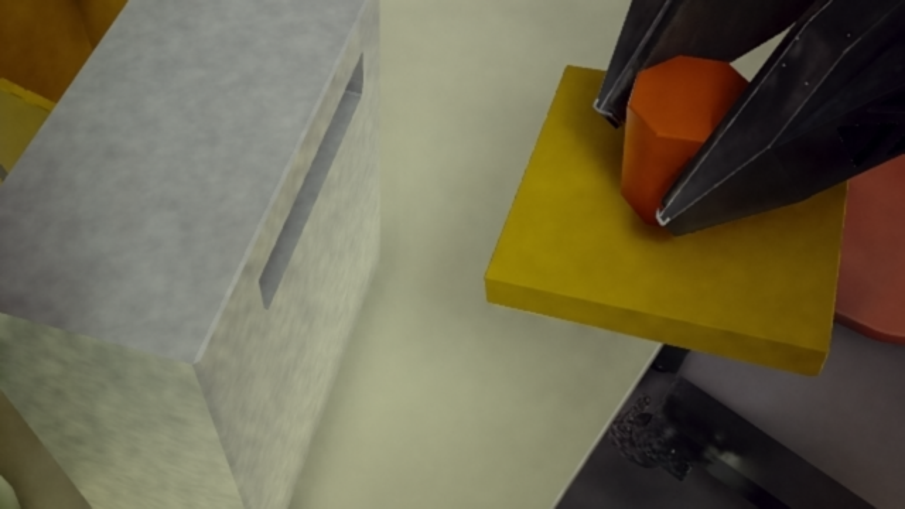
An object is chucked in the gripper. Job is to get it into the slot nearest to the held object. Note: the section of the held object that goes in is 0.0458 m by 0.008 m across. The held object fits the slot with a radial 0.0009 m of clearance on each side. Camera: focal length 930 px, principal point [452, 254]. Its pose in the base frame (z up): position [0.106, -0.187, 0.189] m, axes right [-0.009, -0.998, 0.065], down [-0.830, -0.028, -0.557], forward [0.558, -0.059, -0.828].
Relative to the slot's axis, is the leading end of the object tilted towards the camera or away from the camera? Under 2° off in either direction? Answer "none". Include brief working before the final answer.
If it were straight, the object would be seen about 88° from end-on
It's seen about 78° from end-on
Its back end leans 88 - 78 = 10° towards the camera, so its leading end points away from the camera
Answer: Away

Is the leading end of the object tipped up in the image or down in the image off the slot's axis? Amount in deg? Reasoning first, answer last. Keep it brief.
Leading end at [529, 178]
30 mm back along its center line: [725, 214]
If it were straight, that would be at [719, 224]
The difference has a component of 9.9 px up in the image
At about 6.69 px/mm, that's 9.9 / 6.69 = 1.5 mm
Its back end leans asin(1.5 / 30) = 3° that way, so its leading end points down in the image
Answer: Down, 3°

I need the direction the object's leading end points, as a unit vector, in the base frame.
[0.32, 0.93, -0.17]

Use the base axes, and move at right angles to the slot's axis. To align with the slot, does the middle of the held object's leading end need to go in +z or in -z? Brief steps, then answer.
Move down in the image ≈ 7.4 mm, along [-0.76, 0.21, -0.62]
Move away from the camera ≈ -2.2 mm, along [0.59, -0.16, -0.79]
z: 7.4 × -0.62 + -2.2 × -0.79 = -2.8 mm
Answer: -z

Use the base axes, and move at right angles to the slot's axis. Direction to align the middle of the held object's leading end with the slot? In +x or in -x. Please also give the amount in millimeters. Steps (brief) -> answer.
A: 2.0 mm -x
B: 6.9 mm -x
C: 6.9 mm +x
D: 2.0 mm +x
Move down in the image ≈ 7.4 mm, along [-0.76, 0.21, -0.62]
Move away from the camera ≈ -2.2 mm, along [0.59, -0.16, -0.79]
x: 7.4 × -0.76 + -2.2 × 0.59 = -6.9 mm
Answer: B

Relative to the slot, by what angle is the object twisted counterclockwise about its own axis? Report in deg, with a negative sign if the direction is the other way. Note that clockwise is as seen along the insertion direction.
-1

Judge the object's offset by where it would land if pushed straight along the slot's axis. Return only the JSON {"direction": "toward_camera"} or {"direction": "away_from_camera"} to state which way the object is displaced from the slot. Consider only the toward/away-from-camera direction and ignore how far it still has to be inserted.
{"direction": "away_from_camera"}
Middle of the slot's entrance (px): [317, 175]
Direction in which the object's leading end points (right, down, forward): [-0.94, -0.20, 0.27]
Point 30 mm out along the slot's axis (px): [502, 220]
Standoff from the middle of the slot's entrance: 32.4 mm
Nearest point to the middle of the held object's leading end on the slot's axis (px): [517, 224]
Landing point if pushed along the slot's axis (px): [331, 130]
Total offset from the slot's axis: 7.7 mm
